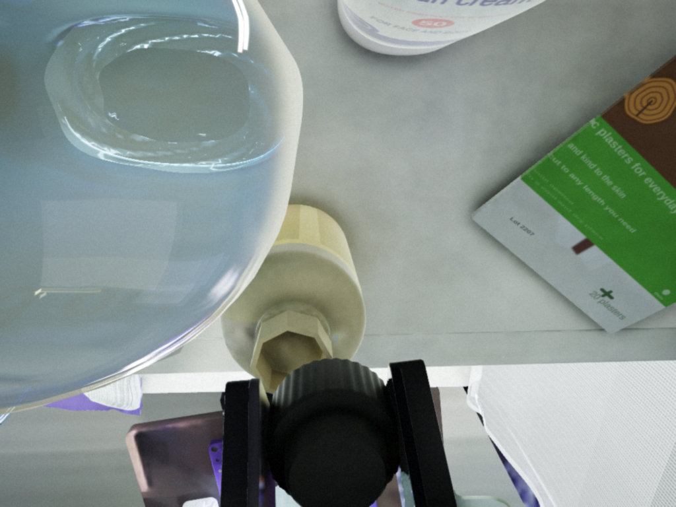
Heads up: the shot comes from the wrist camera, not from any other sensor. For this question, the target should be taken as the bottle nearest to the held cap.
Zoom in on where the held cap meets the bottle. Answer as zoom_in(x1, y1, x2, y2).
zoom_in(190, 247, 450, 507)
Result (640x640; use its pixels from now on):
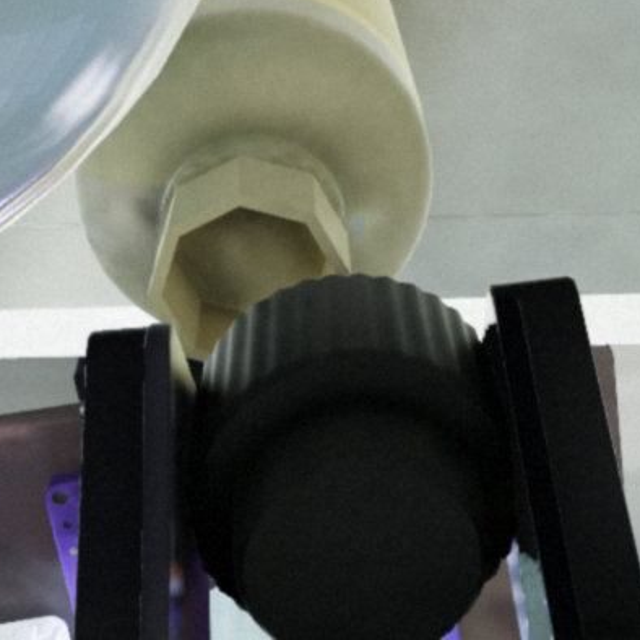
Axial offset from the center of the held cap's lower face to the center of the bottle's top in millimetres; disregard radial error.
27 mm
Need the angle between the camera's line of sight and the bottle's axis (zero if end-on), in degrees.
29
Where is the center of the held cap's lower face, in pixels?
(348, 410)
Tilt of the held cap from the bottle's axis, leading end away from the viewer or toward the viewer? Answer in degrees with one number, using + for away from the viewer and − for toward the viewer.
2
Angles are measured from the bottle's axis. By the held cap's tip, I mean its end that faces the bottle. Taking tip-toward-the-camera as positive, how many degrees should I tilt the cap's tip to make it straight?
2 degrees
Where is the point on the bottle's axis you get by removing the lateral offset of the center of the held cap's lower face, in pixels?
(240, 435)
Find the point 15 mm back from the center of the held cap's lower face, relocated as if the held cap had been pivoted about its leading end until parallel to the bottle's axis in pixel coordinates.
(357, 524)
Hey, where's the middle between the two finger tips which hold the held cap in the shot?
(341, 342)
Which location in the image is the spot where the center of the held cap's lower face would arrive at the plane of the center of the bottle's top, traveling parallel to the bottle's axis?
(336, 266)
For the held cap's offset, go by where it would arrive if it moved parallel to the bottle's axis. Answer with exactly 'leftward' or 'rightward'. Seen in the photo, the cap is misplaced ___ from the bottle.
rightward
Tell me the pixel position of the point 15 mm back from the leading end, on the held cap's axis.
(357, 519)
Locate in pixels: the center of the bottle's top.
(249, 286)
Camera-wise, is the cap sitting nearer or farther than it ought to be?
nearer
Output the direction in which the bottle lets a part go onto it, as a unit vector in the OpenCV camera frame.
[-0.06, -0.29, 0.95]
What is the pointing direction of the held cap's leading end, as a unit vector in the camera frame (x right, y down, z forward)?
[-0.06, -0.26, 0.96]
